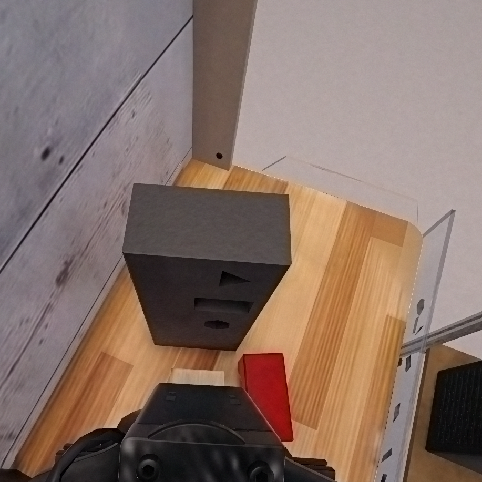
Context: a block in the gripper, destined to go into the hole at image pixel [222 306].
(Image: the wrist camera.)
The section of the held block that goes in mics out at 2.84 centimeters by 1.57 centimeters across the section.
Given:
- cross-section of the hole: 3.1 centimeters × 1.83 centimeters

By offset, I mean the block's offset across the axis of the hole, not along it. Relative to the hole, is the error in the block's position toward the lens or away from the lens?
Away from the lens
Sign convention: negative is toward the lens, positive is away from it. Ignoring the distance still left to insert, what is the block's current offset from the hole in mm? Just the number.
13.2
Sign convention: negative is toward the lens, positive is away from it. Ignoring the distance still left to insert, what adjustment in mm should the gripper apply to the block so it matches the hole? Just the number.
-13.2
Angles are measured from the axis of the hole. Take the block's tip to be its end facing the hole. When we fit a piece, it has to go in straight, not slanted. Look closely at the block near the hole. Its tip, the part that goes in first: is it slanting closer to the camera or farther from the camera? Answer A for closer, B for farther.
B
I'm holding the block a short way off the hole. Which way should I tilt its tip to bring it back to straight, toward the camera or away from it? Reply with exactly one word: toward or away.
toward
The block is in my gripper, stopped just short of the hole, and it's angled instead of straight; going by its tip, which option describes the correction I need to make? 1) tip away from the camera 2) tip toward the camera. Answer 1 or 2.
2
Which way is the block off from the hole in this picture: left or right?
left
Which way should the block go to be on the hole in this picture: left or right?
right
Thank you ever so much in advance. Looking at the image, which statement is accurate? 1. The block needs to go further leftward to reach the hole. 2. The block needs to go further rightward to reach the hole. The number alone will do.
2
